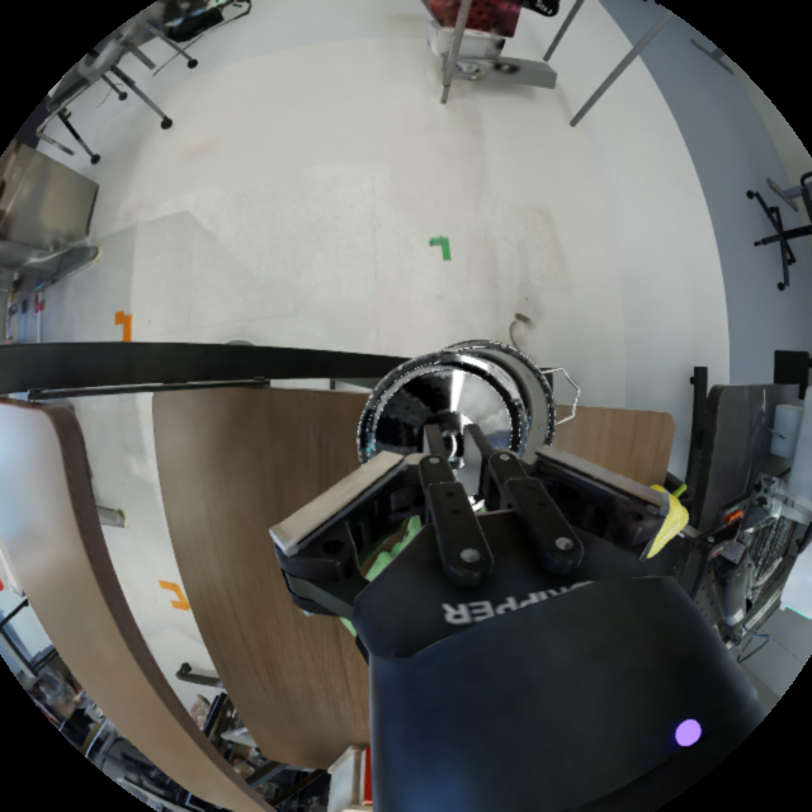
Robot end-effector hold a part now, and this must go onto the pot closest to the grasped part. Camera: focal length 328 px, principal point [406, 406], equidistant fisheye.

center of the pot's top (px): [481, 425]
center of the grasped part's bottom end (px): [445, 440]

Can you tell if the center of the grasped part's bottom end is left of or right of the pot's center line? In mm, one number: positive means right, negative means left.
-21.9

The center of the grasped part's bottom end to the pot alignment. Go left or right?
right
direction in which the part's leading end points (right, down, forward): [-0.09, -0.18, 0.98]
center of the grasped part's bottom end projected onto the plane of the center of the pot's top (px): [444, 438]
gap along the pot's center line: 5.2 mm
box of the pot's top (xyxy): [396, 339, 556, 503]
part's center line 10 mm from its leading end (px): [449, 445]

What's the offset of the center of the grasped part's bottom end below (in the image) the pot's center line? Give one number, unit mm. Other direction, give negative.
7.2

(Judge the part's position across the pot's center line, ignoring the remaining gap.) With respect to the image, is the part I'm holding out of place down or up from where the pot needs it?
down

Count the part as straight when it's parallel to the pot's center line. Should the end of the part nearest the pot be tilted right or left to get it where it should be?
right

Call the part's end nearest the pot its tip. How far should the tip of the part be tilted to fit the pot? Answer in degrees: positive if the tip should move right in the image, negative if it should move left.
+3°
